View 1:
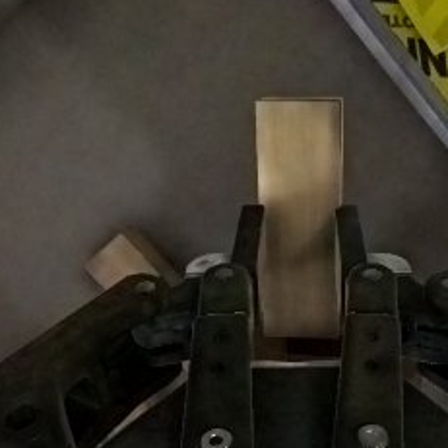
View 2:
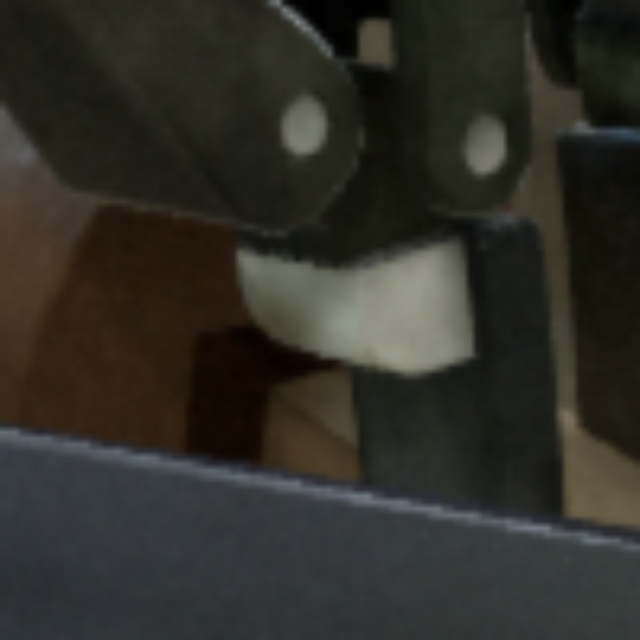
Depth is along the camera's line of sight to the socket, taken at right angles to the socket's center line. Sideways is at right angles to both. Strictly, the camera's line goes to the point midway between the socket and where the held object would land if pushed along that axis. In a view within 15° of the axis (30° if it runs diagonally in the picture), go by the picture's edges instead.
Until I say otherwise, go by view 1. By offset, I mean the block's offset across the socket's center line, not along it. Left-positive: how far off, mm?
6.2 mm
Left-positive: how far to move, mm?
-6.2 mm
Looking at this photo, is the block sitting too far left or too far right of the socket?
It's sitting too far left.
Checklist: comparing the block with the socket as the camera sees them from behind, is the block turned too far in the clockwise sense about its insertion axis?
No
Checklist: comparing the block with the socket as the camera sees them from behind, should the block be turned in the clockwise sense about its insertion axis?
Yes
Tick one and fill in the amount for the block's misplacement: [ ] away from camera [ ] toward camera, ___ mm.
Away from camera, 4.9 mm
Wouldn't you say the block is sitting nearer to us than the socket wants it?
No
